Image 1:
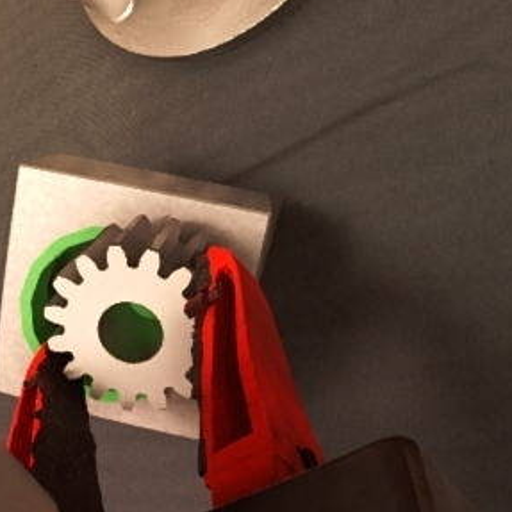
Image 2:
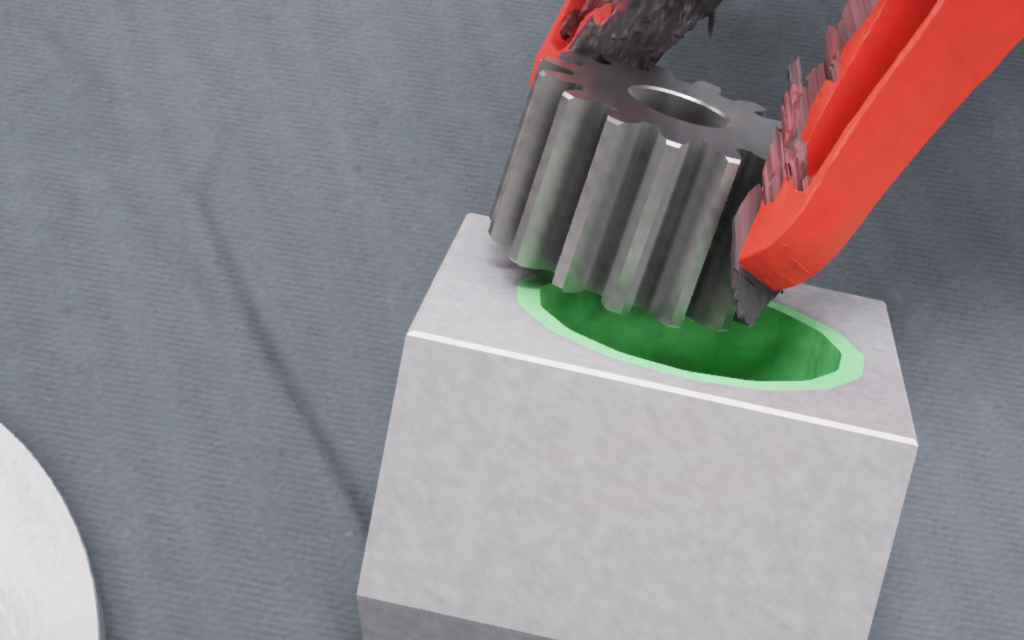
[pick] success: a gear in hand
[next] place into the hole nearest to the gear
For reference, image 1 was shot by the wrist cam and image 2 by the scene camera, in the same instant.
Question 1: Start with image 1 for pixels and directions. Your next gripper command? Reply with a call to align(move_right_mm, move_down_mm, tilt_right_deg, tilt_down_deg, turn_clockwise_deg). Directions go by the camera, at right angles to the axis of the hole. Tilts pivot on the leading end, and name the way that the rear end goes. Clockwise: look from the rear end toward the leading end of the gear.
align(-13.3, 8.7, 4, -6, 0)
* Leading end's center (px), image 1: (154, 292)
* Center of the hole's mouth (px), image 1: (107, 317)
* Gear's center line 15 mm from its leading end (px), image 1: (140, 314)
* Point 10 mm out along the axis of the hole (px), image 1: (99, 329)
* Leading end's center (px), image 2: (623, 267)
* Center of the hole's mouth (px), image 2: (690, 324)
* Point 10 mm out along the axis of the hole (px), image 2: (705, 258)
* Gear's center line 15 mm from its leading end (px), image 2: (656, 174)
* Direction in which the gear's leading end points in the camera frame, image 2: [-0.30, 0.89, 0.34]
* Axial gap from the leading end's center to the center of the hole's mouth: 3.1 mm
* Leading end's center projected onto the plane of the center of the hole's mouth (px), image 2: (619, 287)
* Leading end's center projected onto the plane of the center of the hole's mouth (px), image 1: (156, 289)

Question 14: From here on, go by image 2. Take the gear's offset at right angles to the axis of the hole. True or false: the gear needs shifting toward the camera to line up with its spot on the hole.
True

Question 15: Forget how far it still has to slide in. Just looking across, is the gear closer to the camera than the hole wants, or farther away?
farther away
